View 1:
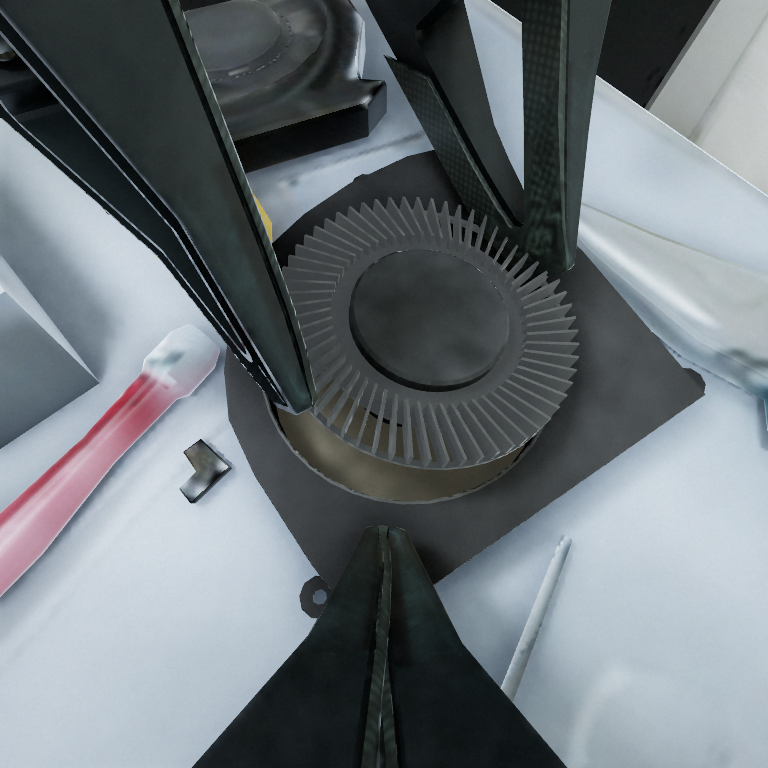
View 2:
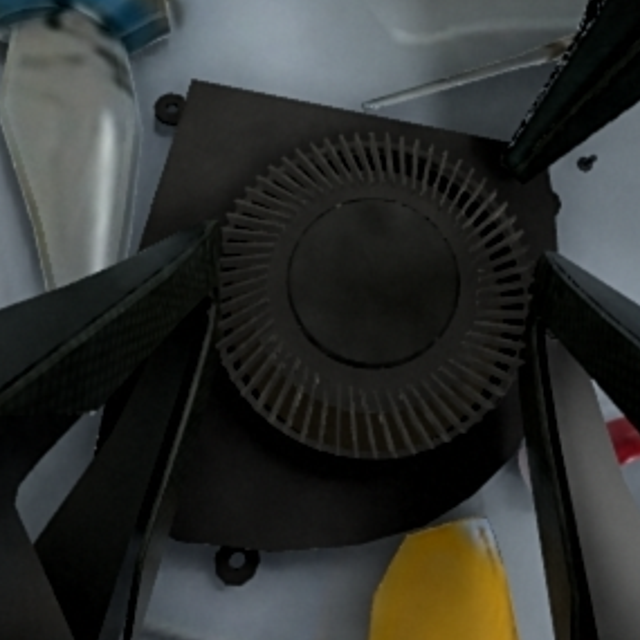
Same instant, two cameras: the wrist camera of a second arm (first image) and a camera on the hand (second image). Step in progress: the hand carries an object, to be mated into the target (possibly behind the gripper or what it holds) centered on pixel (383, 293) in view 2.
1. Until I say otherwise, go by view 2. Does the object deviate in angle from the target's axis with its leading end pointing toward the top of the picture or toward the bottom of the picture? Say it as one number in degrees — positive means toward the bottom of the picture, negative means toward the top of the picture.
2.1

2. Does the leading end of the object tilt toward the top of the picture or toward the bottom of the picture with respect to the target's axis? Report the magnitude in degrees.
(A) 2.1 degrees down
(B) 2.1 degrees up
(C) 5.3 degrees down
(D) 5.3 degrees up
A

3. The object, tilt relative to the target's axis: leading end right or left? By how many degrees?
9.2 degrees right

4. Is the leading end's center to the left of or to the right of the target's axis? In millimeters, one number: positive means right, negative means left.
-4.2

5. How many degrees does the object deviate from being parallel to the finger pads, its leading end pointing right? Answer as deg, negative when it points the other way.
0.5
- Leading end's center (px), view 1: (425, 326)
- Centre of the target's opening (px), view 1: (408, 356)
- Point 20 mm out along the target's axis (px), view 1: (412, 307)
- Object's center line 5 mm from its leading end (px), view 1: (431, 311)
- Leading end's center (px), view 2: (372, 284)
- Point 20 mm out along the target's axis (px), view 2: (411, 269)
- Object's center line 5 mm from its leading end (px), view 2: (373, 277)
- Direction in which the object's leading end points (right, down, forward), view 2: [-0.05, 0.38, 0.92]
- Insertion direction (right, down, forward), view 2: [-0.21, 0.34, 0.92]
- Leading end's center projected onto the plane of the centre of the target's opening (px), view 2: (363, 293)
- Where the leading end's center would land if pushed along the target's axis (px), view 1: (423, 344)
